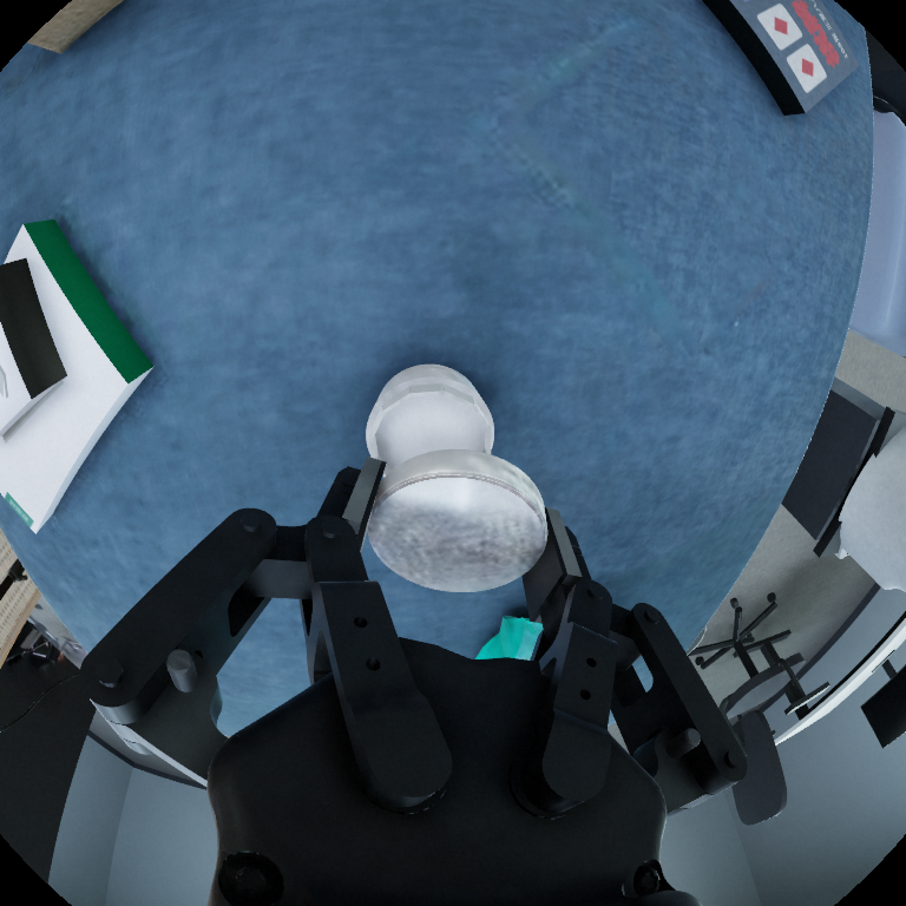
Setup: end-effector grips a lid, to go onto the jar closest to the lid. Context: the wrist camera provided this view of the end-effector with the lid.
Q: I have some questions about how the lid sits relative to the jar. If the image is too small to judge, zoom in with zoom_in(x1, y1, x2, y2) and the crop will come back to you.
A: zoom_in(330, 240, 680, 590)
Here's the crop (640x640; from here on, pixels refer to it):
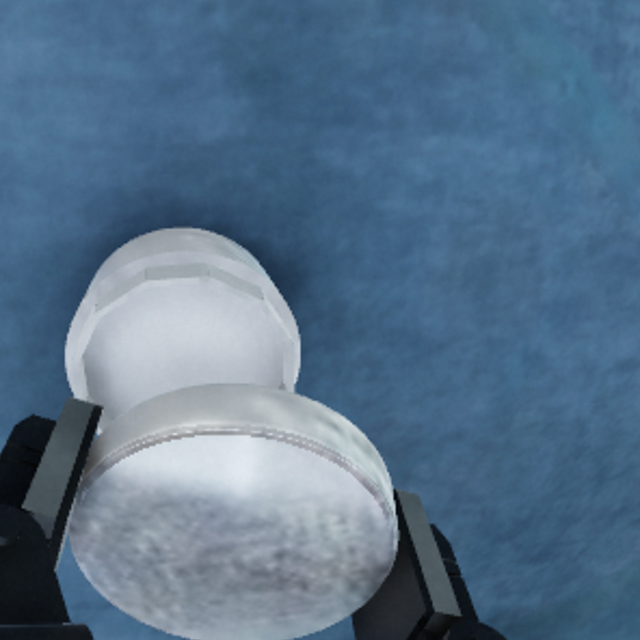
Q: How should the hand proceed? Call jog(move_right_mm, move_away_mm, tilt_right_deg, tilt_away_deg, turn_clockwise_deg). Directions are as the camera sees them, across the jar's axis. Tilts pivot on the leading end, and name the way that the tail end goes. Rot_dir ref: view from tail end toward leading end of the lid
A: jog(-7.1, -4.4, 8, -5, 0)
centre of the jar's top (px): (185, 380)
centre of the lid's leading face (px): (234, 506)
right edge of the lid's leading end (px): (391, 503)
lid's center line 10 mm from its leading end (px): (231, 547)
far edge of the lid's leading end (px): (244, 601)
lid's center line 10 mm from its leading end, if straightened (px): (240, 543)
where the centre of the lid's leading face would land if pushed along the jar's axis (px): (218, 394)
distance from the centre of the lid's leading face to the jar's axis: 8.3 mm
